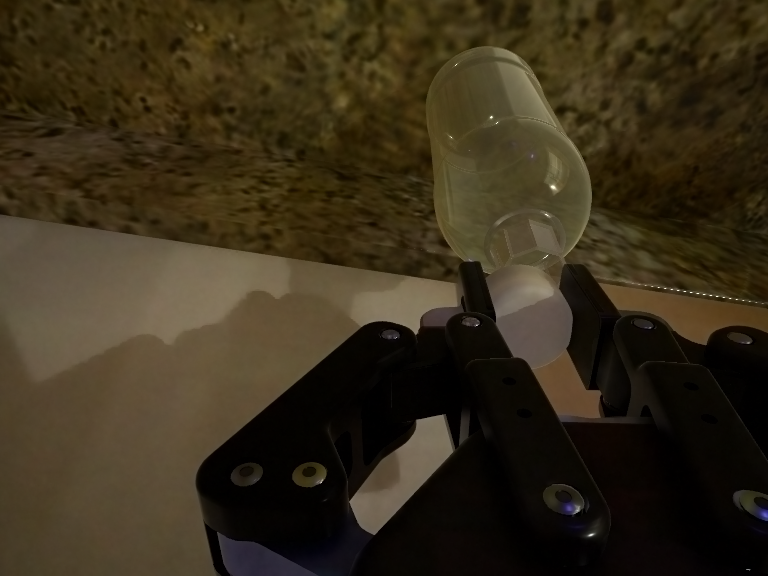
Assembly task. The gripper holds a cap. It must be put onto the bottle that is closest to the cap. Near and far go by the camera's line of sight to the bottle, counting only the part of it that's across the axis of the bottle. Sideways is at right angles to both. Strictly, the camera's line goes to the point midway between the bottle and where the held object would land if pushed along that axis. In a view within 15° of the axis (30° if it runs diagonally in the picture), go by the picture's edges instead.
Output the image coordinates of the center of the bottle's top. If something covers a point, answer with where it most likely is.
(533, 274)

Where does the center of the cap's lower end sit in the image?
(516, 305)

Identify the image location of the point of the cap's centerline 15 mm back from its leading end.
(524, 325)

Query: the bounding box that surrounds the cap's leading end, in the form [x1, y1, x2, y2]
[472, 264, 561, 344]

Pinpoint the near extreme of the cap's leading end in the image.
(504, 266)

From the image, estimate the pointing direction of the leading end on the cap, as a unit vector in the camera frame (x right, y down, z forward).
[0.07, -0.35, 0.93]

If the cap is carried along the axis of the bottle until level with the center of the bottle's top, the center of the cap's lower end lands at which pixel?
(512, 290)

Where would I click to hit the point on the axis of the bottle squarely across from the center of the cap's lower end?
(538, 290)

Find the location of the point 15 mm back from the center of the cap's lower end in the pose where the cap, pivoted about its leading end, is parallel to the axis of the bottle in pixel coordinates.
(524, 338)

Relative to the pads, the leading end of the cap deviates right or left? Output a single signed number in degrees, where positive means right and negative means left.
1

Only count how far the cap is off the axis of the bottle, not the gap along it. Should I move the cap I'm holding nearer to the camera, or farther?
I should move it nearer.

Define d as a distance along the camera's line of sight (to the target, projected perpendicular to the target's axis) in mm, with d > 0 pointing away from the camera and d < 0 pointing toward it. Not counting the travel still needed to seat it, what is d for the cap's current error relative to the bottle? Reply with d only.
4.0

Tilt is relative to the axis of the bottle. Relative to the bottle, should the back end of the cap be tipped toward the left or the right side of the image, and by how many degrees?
Toward the left side, 4 degrees

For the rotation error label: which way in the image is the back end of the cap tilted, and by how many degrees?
Right, 4°

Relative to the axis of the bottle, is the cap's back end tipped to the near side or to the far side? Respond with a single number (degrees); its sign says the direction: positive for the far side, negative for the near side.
-18

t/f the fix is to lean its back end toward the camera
false
